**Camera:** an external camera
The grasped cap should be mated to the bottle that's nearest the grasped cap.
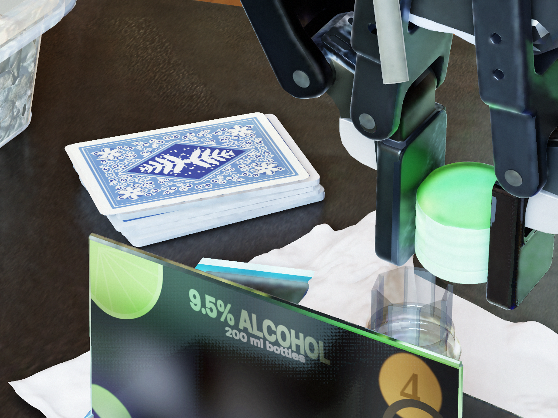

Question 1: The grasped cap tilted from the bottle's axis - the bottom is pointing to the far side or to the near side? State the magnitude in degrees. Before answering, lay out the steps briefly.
If it were straight, the grasped cap would be seen about 58° from end-on
It's seen about 48° from end-on
Its upper end leans 58 - 48 = 10° to the near side, so its bottom points to the far side
Answer: Far side, 10°

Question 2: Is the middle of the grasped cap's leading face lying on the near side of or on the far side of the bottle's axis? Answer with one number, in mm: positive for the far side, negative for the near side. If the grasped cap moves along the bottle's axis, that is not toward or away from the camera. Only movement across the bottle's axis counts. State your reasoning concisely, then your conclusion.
Bottom at (467, 248), bottle at (412, 287)
Gap along the axis ≈ 14.1 mm
Pushed straight on, it lands at (465, 297)
Its miss has a component of 7.4 px to the near side
Scale that way ≈ 2.18 px/mm
Offset = 7.4 / 2.18 = 3.4 mm
Answer: -3.4

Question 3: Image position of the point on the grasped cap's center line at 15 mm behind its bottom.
(469, 202)

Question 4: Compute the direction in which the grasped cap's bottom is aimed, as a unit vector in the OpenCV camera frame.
[0.03, 0.76, 0.65]

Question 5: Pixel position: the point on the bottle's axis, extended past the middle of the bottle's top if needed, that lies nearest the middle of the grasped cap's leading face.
(413, 239)

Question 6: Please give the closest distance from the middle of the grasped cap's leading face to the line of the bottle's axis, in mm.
13.6 mm
